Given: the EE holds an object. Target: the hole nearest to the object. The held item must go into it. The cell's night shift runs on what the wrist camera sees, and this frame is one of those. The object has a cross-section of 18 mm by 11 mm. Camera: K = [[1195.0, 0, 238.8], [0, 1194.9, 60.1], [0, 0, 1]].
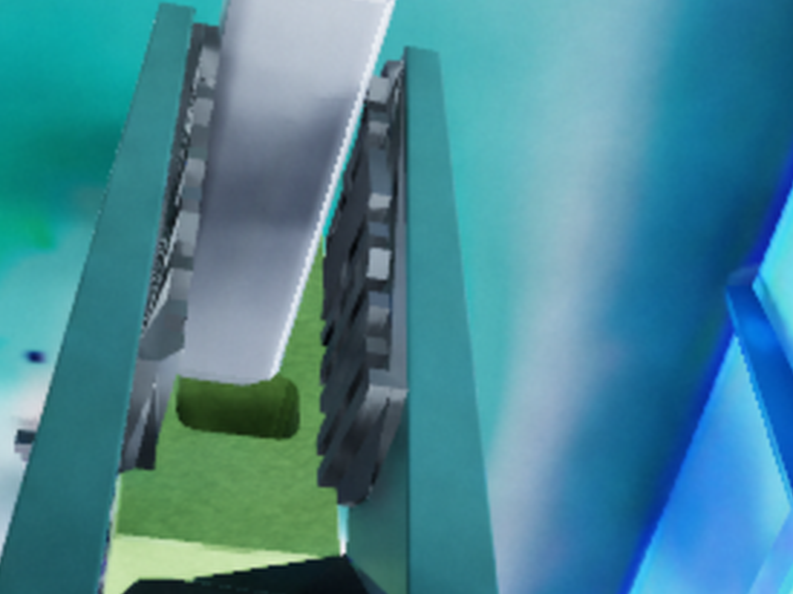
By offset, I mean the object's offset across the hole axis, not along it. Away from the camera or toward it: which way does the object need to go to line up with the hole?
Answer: away
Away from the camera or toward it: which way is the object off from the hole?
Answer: toward
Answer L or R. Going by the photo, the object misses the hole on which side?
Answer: L
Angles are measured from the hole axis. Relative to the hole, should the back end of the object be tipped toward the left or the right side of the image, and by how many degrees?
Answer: Toward the left side, 2 degrees
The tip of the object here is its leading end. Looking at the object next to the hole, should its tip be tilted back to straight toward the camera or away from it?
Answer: Its tip should be tilted back toward the camera.
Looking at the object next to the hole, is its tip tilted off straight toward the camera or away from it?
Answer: Its tip is tilted off away from the camera.
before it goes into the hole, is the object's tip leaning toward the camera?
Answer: no
